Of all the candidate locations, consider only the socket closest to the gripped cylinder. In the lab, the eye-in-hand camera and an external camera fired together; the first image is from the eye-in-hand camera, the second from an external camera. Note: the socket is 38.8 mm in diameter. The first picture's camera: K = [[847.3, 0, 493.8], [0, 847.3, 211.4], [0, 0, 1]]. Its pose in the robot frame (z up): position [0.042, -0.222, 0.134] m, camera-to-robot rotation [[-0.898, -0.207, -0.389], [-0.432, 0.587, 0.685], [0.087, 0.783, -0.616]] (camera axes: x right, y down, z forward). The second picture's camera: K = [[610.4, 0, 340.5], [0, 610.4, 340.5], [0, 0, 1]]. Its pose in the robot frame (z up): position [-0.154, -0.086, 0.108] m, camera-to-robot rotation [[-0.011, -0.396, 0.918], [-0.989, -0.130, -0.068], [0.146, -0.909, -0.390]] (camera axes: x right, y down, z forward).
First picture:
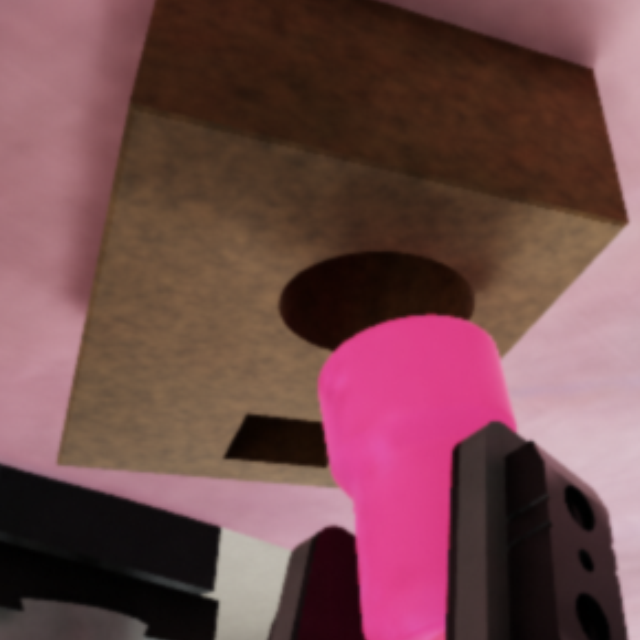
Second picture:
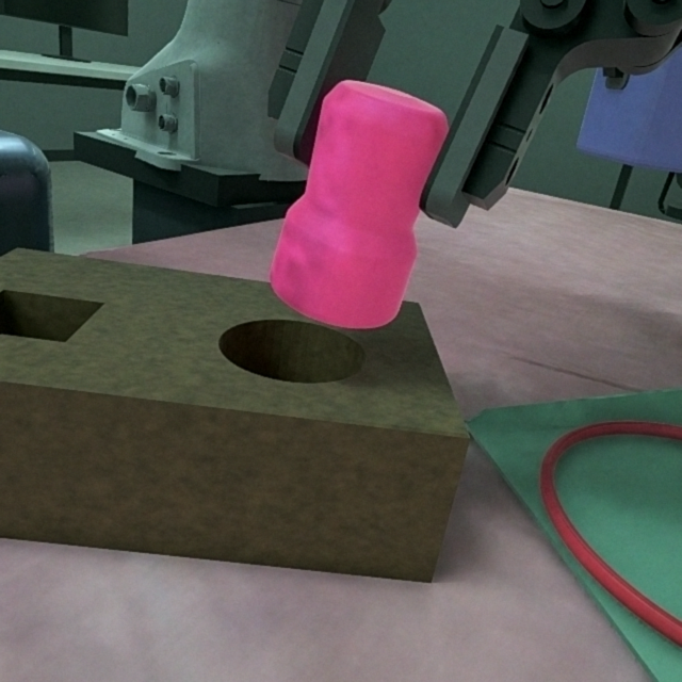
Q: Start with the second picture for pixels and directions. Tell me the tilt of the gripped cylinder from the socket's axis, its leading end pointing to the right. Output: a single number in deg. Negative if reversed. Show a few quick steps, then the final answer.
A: Leading end at [332, 297]
30 mm back along its center line: [368, 181]
If it were straight, that would be at [351, 174]
The difference has a component of 17.1 px to the right
At about 4.4 px/mm, that's 17.1 / 4.4 = 3.9 mm
Its rear end leans asin(3.9 / 30) = 7° that way, so its leading end points to the left
So: -7

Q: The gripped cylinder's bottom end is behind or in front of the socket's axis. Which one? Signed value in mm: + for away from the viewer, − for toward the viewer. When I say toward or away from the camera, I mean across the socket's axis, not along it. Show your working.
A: The second picture: leading end at [332, 297], socket at [293, 348]
The first picture: leading end at [408, 364], socket at [378, 308]
Let g be the gap along the axis, d the offset away from the second picture's camera, and s the offset to the right in the second picture
s ≈ 8.1 mm
In the second picture it looks 13.8 mm out along the axis: 0.91 g + 0.41 d - 0.01 s = 13.8
In the first picture it looks 5.3 mm across the axis (right is positive): -0.93 d + 0.36 s = 5.3
Solving: g = 16.4 mm, d = -2.6 mm
So: -2.6

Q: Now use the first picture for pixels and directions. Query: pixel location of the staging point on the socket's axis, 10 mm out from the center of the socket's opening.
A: [378, 352]

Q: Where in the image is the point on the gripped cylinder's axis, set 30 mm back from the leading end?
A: [440, 522]

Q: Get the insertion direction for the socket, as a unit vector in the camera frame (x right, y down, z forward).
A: [-0.09, -0.78, 0.62]

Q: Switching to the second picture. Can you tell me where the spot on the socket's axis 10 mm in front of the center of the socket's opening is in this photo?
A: [298, 312]

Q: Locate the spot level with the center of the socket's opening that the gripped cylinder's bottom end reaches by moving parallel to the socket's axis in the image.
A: [323, 356]

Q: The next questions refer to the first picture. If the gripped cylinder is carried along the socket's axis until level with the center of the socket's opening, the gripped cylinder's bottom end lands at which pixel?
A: [406, 289]
